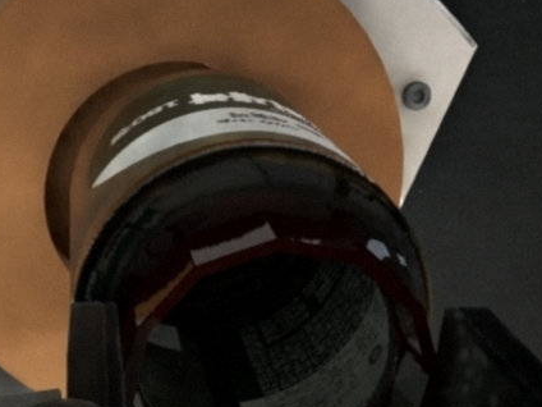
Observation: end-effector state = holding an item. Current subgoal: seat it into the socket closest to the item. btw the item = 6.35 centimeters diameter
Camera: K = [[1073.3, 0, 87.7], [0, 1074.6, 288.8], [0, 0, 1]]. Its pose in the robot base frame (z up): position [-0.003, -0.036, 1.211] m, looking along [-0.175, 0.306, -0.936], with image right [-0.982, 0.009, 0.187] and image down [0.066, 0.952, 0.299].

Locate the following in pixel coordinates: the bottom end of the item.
(196,194)
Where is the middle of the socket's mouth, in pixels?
(173,193)
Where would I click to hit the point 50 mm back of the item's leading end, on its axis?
(224,258)
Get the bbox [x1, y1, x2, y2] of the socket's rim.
[44, 61, 296, 316]
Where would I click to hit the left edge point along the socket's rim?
(44,199)
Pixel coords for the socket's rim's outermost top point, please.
(176,61)
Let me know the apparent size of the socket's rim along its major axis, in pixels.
263 px
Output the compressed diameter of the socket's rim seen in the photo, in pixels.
244 px
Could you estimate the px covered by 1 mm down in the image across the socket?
3.8
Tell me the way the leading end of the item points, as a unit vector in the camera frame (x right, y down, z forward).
[-0.02, -0.35, 0.94]
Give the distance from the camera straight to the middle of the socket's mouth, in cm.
28.0 cm
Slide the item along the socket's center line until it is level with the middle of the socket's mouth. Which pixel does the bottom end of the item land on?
(185,185)
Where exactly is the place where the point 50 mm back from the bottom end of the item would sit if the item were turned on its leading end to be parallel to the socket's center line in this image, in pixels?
(264,246)
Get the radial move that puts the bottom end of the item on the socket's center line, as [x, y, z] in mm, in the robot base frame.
[3.3, 1.9, 0.0]
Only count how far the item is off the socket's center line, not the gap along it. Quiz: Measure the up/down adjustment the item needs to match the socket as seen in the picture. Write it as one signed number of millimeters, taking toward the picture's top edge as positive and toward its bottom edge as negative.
-2.0 mm
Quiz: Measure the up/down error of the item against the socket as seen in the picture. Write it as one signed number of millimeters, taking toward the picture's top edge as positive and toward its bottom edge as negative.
+2.0 mm
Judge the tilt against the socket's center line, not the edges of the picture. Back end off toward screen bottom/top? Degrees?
Toward screen bottom, 3°
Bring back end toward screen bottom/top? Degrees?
Toward screen top, 3°
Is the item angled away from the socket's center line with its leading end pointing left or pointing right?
Right
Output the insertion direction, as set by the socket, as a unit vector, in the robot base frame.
[0.00, 0.00, -1.00]
